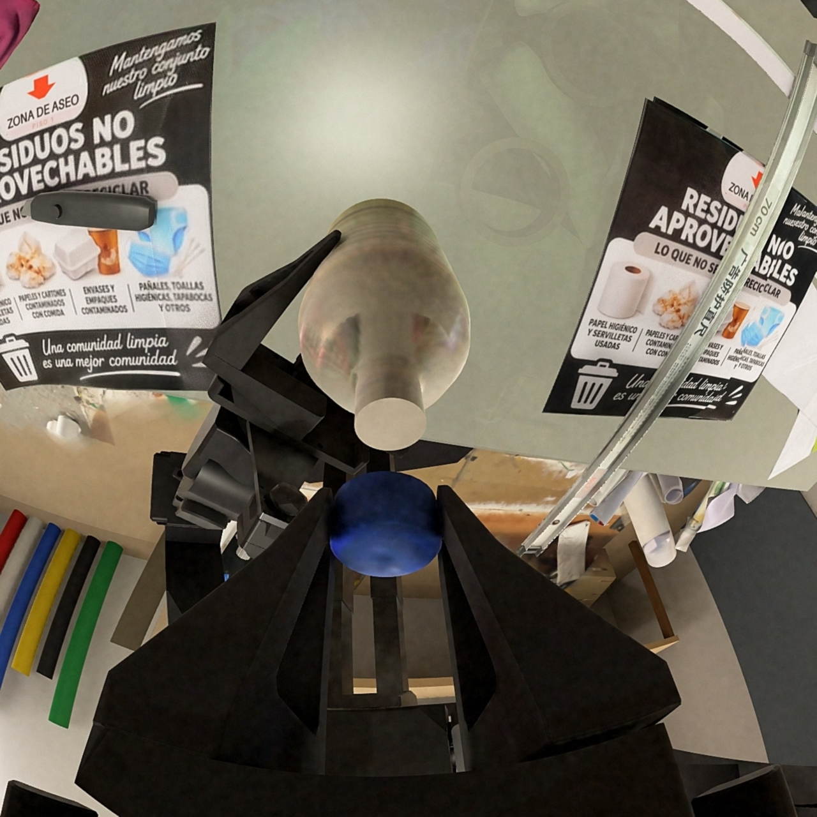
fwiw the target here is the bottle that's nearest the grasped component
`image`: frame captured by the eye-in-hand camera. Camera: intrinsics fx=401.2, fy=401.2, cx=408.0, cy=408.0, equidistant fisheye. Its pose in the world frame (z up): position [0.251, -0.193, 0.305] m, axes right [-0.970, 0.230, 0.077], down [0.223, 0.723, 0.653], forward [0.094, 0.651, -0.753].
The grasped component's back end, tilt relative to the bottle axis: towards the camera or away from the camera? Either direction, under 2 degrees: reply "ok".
Towards

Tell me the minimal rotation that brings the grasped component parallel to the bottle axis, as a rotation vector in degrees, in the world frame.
[-5, 0, 0]

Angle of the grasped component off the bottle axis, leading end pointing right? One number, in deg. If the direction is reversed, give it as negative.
+1

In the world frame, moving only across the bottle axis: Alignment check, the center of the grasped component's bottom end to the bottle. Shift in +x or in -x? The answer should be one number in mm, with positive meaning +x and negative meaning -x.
-2.7

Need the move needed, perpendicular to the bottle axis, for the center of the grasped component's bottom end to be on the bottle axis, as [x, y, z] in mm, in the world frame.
[-2.7, 1.7, 0.0]

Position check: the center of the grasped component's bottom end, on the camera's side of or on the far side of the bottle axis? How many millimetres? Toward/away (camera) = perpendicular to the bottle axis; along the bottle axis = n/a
1.0 mm to the camera's side

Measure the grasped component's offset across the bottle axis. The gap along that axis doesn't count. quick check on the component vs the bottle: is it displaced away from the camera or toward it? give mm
toward the camera, 1.0 mm
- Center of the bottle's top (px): [390, 425]
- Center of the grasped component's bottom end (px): [385, 506]
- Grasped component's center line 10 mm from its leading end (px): [385, 536]
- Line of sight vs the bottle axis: 43 degrees
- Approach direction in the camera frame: [-0.08, -0.65, 0.75]
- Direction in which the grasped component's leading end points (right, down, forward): [-0.05, -0.59, 0.81]
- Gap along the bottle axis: 33.3 mm
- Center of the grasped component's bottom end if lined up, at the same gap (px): [396, 508]
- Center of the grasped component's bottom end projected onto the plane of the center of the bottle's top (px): [381, 424]
